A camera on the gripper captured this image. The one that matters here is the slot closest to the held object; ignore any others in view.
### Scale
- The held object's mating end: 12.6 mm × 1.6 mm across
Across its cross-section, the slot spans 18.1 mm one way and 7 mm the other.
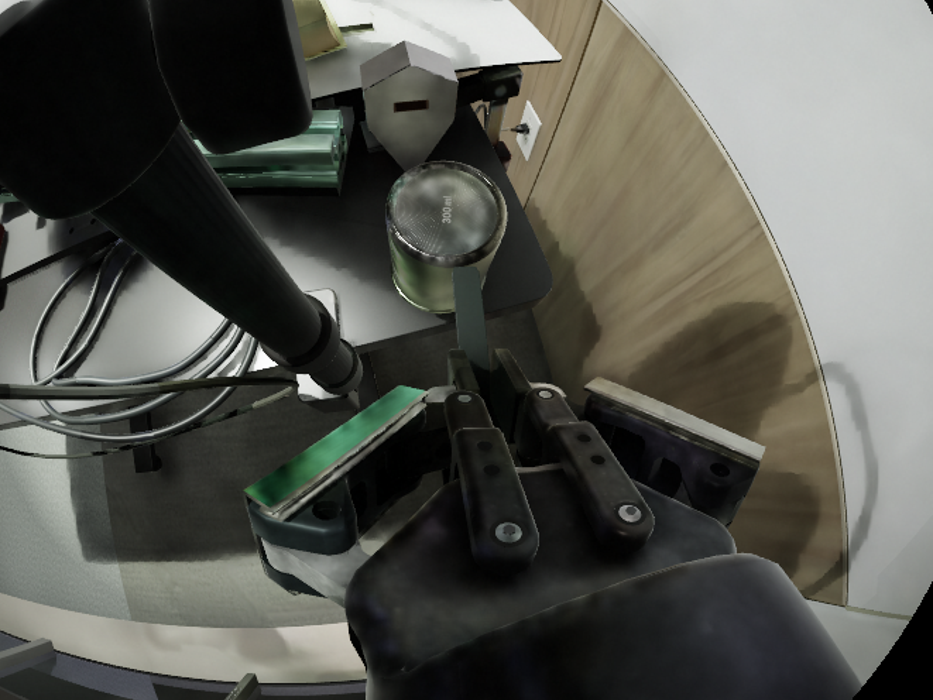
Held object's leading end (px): (464,267)
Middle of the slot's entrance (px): (411,105)
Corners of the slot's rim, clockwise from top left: (395,103), (426,100), (426,108), (395,111)
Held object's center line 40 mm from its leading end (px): (472,355)
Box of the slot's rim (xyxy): [395, 100, 426, 111]
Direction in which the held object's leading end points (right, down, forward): [-0.03, -0.95, 0.31]
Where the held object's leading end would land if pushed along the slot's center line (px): (427,103)
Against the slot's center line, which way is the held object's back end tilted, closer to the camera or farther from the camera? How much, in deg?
Farther, 2 degrees
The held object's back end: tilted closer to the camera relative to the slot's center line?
No
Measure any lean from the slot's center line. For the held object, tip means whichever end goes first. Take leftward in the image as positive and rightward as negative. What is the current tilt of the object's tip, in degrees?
-5°
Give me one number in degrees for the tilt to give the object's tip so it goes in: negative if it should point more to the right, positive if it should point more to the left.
+5°
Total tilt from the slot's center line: 6 degrees
